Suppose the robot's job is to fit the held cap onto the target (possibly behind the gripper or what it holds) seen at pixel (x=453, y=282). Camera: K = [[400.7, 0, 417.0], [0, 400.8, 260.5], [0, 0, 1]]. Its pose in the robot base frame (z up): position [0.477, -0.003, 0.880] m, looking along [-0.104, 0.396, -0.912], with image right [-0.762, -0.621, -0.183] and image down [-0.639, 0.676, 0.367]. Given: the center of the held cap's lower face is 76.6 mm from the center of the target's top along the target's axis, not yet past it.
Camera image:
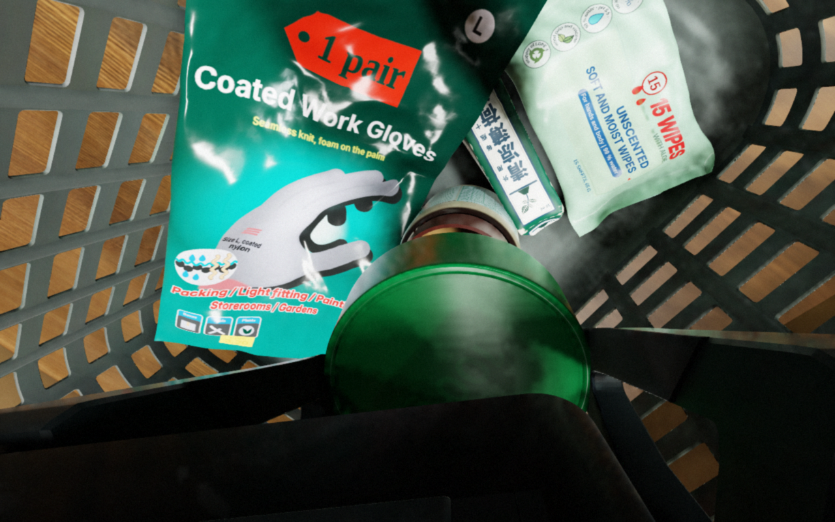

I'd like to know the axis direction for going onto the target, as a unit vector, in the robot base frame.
[0.00, 0.00, -1.00]
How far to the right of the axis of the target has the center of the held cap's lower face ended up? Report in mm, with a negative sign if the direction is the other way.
4.6
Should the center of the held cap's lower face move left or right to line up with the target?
left
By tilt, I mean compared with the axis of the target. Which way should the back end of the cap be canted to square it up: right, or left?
It should be canted left.
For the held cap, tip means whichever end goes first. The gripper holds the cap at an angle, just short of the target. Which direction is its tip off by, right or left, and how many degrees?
Left, 7 degrees
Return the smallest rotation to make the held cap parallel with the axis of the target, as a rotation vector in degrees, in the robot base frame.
[-4, 5, 0]
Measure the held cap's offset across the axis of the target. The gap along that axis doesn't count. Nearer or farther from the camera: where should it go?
farther
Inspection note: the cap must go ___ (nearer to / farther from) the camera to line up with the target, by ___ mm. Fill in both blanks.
Farther from, 17.6 mm
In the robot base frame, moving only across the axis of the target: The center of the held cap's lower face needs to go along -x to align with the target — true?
yes
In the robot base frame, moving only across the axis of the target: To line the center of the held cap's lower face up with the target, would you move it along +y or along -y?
+y
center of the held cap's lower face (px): (454, 340)
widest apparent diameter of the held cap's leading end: 230 px
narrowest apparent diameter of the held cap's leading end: 196 px
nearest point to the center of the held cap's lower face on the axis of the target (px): (429, 384)
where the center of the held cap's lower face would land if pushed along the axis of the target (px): (470, 251)
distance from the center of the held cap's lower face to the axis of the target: 18.1 mm
